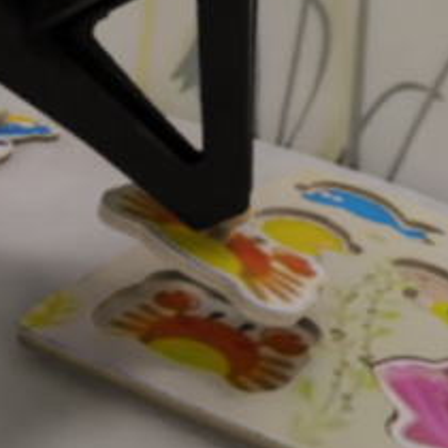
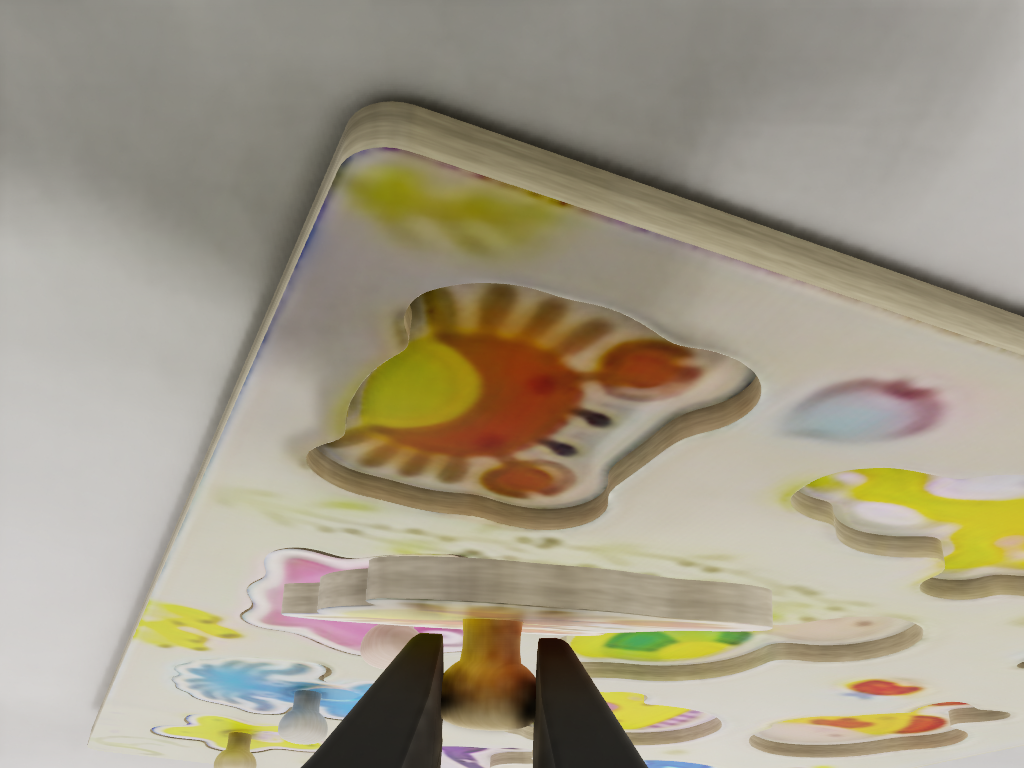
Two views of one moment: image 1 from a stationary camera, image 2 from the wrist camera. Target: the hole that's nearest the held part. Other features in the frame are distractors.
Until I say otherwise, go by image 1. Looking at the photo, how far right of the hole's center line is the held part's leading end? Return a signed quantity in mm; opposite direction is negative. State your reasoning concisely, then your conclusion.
Leading end at (215, 248), hole at (209, 321)
Gap along the axis ≈ 21.4 mm
Pushed straight in, it lands at (202, 320)
Its miss has a component of 6.7 px left
Scale that way ≈ 3.65 px/mm
Offset = 6.7 / 3.65 = 1.8 mm
Answer: -1.8
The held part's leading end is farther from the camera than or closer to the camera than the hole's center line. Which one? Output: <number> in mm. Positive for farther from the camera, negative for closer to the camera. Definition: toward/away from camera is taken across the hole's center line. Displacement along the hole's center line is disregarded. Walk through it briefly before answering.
Image 1: leading end at (215, 248), hole at (209, 321)
Image 2: leading end at (505, 588), hole at (518, 433)
Let g be the gap along the axis, d the offset away from image 1's camera, and s the offset to the right in image 1
s ≈ -1.8 mm
In image 1 it looks 18.3 mm out along the axis: 0.86 g + 0.51 d = 18.3
In image 2 it looks -0.3 mm across the axis (right is positive): 1.0 d + 0.04 s = -0.3
Solving: g = 21.4 mm, d = -0.2 mm
Answer: -0.2
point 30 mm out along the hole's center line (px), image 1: (228, 218)
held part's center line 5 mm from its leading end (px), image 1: (223, 232)
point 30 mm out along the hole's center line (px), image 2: (503, 667)
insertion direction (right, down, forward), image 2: [0.06, -0.86, 0.51]
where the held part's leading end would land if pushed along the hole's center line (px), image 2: (515, 426)
